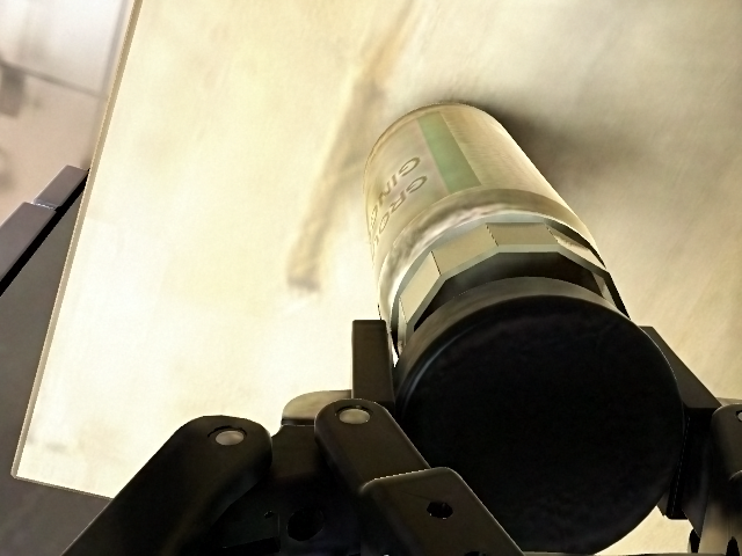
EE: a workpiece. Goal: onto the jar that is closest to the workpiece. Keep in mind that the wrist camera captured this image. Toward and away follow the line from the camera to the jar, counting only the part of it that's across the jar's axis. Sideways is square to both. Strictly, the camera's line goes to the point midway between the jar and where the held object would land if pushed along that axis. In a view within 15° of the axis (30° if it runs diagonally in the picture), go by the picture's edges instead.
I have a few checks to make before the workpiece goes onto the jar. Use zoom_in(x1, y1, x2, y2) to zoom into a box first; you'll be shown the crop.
zoom_in(292, 100, 742, 550)
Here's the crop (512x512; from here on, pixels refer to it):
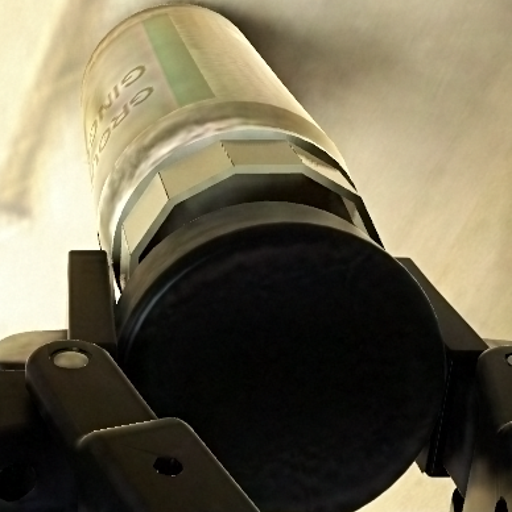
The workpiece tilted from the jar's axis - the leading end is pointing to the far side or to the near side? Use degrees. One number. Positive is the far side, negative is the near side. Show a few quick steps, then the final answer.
Leading end at (259, 347)
10 mm back along its center line: (273, 373)
If it were straight, that would be at (276, 385)
The difference has a component of 11.1 px to the near side
At about 5.4 px/mm, that's 11.1 / 5.4 = 2.1 mm
Its back end leans asin(2.1 / 10) = 12° that way, so its leading end points to the far side
Answer: 12
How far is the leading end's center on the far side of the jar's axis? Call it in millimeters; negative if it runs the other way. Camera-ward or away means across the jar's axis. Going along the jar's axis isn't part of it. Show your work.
Leading end at (259, 347), jar at (255, 283)
Gap along the axis ≈ 7.1 mm
Pushed straight on, it lands at (249, 323)
Its miss has a component of 34.2 px to the far side
Scale that way ≈ 5.1 px/mm
Offset = 34.2 / 5.1 = 6.7 mm
Answer: 6.7
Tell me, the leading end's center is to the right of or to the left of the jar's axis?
Left
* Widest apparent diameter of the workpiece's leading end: 307 px
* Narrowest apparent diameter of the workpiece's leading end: 282 px
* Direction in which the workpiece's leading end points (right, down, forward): [-0.03, -0.22, 0.97]
